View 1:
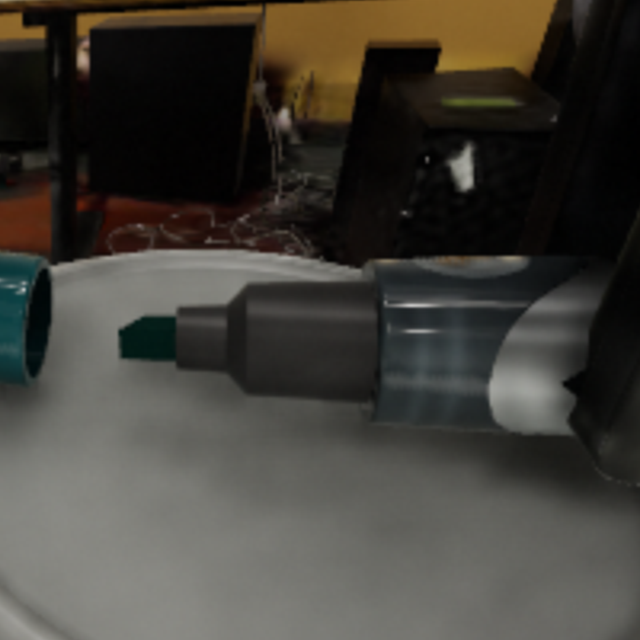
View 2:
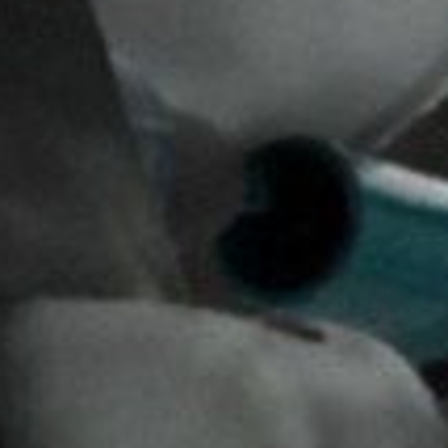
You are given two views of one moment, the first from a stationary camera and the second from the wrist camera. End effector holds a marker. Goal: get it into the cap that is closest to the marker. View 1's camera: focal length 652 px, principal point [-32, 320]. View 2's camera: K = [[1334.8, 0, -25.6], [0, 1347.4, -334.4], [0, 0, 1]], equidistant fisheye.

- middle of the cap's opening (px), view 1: [39, 322]
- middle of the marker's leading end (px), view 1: [121, 339]
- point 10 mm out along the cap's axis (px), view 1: [121, 332]
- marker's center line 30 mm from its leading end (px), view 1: [437, 346]
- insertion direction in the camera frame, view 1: [-0.94, -0.11, 0.31]
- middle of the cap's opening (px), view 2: [283, 220]
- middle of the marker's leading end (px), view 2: [252, 193]
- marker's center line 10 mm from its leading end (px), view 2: [191, 182]
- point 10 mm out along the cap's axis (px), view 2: [224, 200]
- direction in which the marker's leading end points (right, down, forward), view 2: [0.64, 0.40, 0.66]
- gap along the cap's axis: 10 mm
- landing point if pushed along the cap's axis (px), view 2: [312, 214]
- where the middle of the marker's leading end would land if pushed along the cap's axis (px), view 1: [33, 329]
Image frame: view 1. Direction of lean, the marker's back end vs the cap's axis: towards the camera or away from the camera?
towards
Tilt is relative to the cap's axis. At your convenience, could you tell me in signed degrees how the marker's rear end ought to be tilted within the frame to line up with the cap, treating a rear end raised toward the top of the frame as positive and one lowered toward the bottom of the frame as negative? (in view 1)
-6°
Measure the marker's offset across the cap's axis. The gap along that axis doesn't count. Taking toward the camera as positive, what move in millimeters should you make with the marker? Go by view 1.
-3 mm
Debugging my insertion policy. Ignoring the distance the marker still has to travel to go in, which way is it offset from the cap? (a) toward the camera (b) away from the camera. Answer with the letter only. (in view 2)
a
